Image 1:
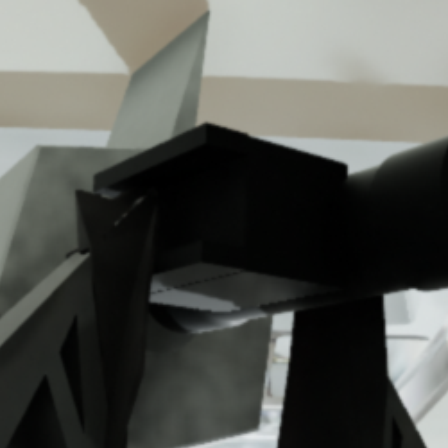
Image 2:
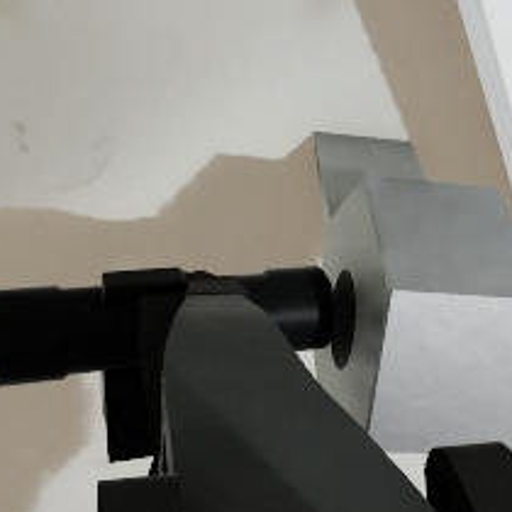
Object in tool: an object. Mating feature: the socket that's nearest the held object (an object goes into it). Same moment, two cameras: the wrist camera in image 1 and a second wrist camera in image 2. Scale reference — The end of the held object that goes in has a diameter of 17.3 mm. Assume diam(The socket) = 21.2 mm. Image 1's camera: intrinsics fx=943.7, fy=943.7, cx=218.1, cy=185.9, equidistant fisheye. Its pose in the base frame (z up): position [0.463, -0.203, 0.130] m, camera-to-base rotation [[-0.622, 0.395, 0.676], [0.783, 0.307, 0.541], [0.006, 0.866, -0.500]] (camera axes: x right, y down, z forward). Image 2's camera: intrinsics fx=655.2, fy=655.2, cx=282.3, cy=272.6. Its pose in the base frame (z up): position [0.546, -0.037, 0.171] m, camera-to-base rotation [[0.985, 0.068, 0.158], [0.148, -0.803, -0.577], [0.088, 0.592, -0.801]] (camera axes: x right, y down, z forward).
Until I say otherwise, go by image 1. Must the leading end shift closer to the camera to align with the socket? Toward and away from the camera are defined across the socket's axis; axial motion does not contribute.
yes

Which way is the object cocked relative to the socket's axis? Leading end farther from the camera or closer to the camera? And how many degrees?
farther, 9°

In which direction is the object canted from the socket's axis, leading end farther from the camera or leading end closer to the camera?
farther

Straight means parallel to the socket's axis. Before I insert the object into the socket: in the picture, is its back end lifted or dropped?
Dropped

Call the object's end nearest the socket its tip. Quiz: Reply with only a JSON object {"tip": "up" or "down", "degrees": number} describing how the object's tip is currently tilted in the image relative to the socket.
{"tip": "up", "degrees": 8}
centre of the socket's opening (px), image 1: (151, 291)
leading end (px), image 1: (179, 281)
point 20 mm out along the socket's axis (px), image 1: (228, 248)
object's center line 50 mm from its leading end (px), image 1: (407, 223)
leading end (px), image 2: (322, 306)
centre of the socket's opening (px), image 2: (341, 319)
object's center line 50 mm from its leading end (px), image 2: (71, 331)
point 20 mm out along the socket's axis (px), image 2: (247, 313)
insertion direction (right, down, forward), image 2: [0.99, 0.07, 0.16]
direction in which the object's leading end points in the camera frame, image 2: [0.95, -0.08, 0.30]
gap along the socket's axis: 4.5 mm
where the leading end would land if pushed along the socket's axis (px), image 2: (343, 307)
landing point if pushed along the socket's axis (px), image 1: (163, 289)
